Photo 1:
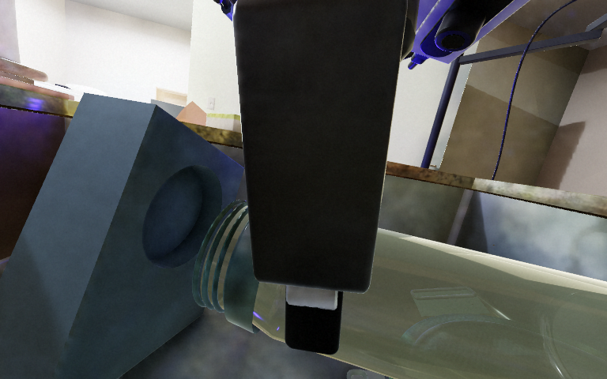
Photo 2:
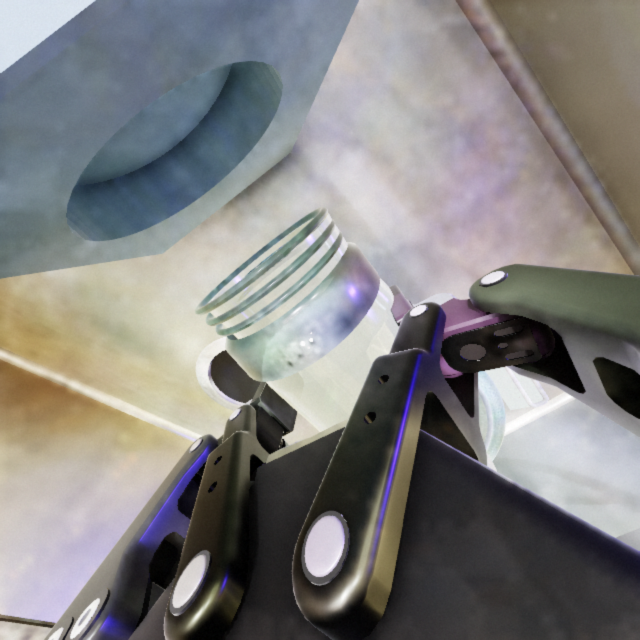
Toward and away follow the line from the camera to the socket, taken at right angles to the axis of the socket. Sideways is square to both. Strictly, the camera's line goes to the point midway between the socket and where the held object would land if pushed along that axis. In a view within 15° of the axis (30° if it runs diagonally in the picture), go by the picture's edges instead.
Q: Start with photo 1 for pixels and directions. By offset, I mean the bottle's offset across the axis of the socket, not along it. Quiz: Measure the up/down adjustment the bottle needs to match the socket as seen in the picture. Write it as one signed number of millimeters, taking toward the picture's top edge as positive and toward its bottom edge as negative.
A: +14.0 mm
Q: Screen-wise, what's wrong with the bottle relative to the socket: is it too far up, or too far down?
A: It's too far down on the screen.
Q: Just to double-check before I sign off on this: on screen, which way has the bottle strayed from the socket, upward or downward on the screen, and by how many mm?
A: Downward, 14.0 mm
